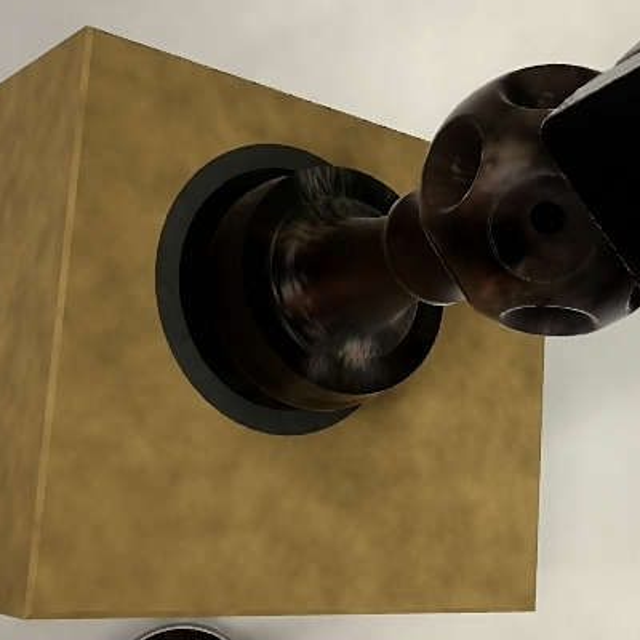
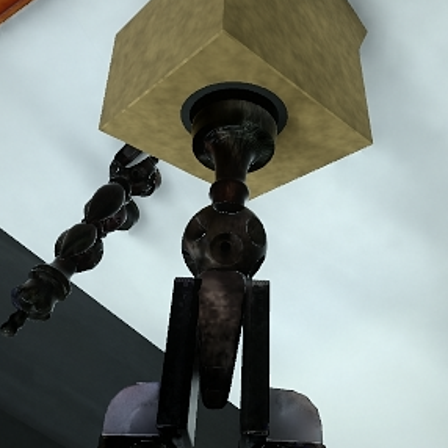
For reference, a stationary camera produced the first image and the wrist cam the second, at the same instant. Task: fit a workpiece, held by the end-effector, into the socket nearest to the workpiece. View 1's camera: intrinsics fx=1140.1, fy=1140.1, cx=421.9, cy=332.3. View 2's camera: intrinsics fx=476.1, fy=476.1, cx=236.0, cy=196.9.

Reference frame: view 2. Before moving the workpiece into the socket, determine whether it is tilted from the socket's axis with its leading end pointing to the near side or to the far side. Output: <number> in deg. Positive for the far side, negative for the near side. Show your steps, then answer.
If it were straight, the workpiece would be seen about 54° from end-on
It's seen about 46° from end-on
Its tail end leans 54 - 46 = 8° to the near side, so its leading end points to the far side
=> 8

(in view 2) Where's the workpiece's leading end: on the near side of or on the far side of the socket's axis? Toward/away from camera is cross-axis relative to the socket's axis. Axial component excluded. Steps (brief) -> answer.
View 2: leading end at (234, 129), socket at (234, 118)
View 1: leading end at (312, 294), socket at (288, 288)
Let g be the gap along the axis, d the offset away from view 2's camera, and s the offset to the right in view 2
s ≈ 0.1 mm
In view 2 it looks 4.0 mm out along the axis: 0.79 g + 0.61 d = 4.0
In view 1 it looks 1.3 mm across the axis (down is positive): 0.91 d - 0.41 s = 1.3
Solving: g = 3.9 mm, d = 1.5 mm
=> far side

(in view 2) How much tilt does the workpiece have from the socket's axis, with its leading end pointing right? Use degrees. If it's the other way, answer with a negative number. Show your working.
Leading end at (234, 129)
50 mm back along its center line: (228, 253)
If it were straight, that would be at (232, 264)
The difference has a component of 3.7 px left
At about 3.37 px/mm, that's 3.7 / 3.37 = 1.1 mm
Its tail end leans asin(1.1 / 50) = 1° that way, so its leading end points right
=> 1
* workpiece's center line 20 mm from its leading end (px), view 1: (399, 256)
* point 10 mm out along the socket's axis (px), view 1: (334, 279)
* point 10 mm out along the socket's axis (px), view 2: (233, 141)
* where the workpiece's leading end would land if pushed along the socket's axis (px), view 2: (234, 121)
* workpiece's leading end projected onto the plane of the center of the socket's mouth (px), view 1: (294, 297)

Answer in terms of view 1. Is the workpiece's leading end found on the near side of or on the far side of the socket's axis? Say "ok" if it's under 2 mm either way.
ok

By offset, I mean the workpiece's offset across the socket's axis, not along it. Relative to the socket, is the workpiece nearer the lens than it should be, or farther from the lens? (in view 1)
Farther
